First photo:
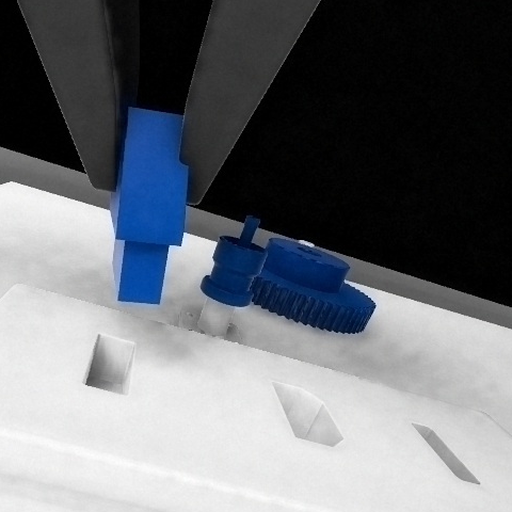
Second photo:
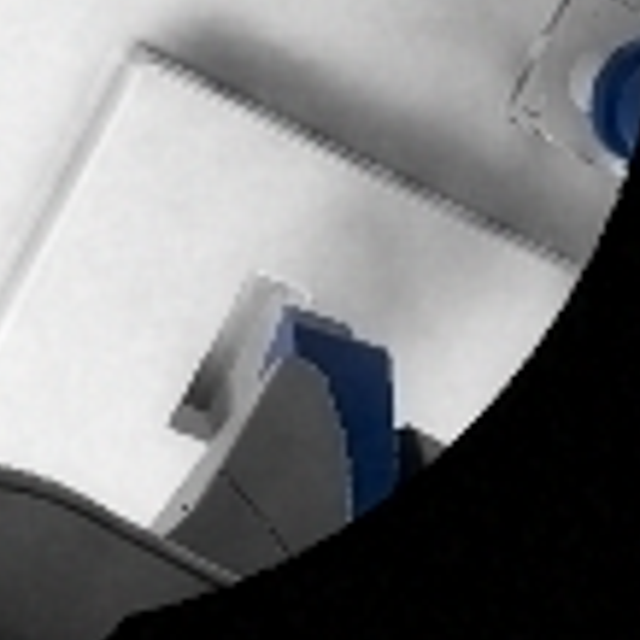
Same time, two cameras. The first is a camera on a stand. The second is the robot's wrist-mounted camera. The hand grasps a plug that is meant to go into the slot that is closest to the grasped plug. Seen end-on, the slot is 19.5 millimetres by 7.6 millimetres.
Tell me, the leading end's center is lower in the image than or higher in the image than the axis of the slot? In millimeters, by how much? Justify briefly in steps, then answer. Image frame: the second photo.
Leading end at [284, 398], slot at [239, 362]
Gap along the axis ≈ 14.5 mm
Pushed straight in, it lands at [248, 345]
Its miss has a component of 16.8 px toward the top of the picture
Scale that way ≈ 8.68 px/mm
Offset = 16.8 / 8.68 = 1.9 mm
Answer: higher, 1.9 mm
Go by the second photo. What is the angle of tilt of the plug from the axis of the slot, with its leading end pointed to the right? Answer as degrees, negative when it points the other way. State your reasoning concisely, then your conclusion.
Leading end at [284, 398]
10 mm back along its center line: [299, 438]
If it were straight, that would be at [313, 441]
The difference has a component of 14.0 px to the left
At about 10.62 px/mm, that's 14.0 / 10.62 = 1.3 mm
Its rear end leans asin(1.3 / 10) = 7° that way, so its leading end points to the right
Answer: 7
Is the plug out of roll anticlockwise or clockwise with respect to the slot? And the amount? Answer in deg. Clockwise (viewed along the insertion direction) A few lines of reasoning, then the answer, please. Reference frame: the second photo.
Across its leading end, its midline runs from [253, 389] to [315, 407]
Matched to the slot, that would run from [256, 385] to [313, 411]
So it's rolled about 9° anticlockwise
Answer: anticlockwise, 9°
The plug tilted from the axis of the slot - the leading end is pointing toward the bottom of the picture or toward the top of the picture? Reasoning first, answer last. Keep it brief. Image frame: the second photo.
Leading end at [284, 398]
10 mm back along its center line: [299, 438]
If it were straight, that would be at [313, 441]
The difference has a component of 4.2 px toward the top of the picture
At about 9.77 px/mm, that's 4.2 / 9.77 = 0.4 mm
Its rear end leans asin(0.4 / 10) = 2° that way, so its leading end points toward the bottom of the picture
Answer: down
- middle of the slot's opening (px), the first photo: [112, 360]
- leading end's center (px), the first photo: [133, 281]
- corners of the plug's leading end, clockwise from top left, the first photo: [112, 263], [146, 266], [159, 304], [117, 301]
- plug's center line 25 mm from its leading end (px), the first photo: [155, 119]
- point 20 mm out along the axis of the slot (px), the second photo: [290, 441]
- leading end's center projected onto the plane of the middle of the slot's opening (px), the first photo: [112, 355]
